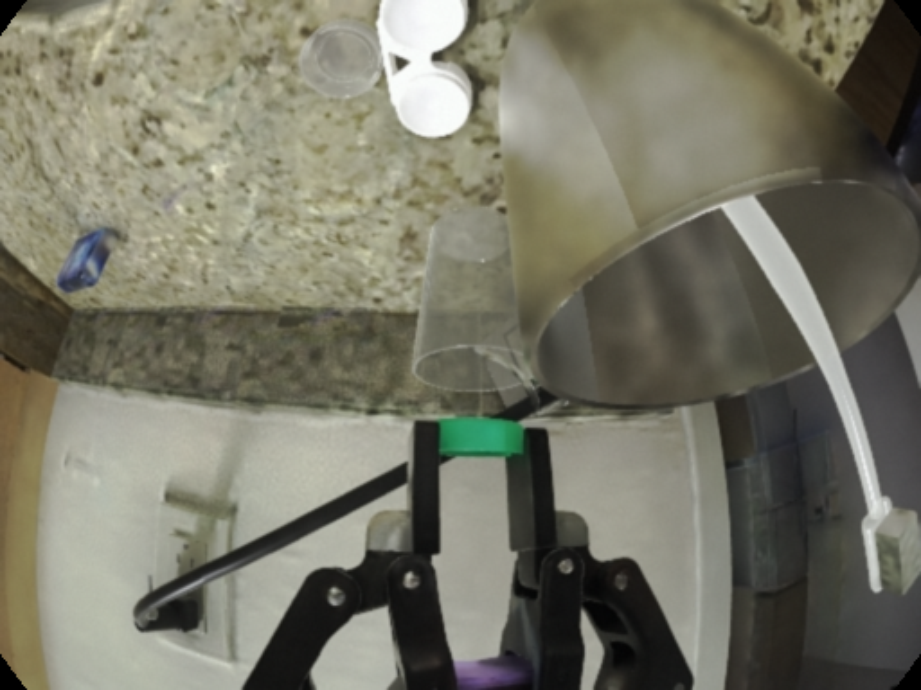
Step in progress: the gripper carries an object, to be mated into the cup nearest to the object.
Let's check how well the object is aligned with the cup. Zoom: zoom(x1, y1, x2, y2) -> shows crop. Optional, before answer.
zoom(310, 140, 650, 480)
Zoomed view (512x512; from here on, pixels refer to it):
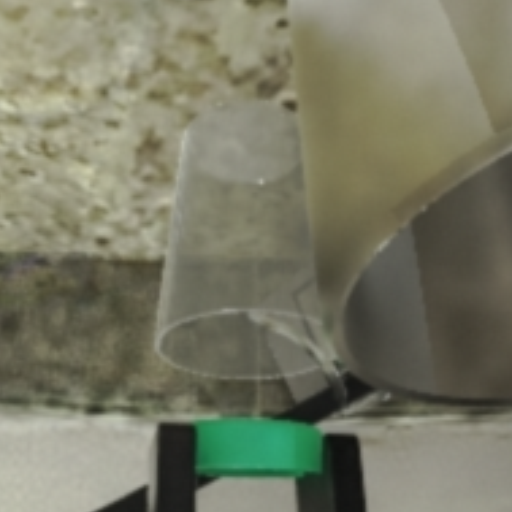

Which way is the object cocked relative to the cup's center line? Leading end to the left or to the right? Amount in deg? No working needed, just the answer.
2° right

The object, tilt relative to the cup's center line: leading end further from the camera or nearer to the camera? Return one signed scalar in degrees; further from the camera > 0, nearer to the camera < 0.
-5

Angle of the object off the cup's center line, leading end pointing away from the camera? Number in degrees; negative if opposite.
-5

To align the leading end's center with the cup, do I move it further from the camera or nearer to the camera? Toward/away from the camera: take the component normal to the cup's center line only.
Further

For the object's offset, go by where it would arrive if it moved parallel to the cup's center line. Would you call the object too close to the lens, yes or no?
Yes

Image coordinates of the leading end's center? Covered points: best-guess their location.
(250, 429)

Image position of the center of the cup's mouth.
(249, 349)

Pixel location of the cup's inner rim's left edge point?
(160, 350)

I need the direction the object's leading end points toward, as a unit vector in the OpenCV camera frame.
[0.04, -0.94, 0.35]

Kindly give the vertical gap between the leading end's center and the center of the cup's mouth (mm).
30.0

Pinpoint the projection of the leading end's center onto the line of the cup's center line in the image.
(249, 456)

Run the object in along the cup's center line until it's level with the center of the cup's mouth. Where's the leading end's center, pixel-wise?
(250, 301)
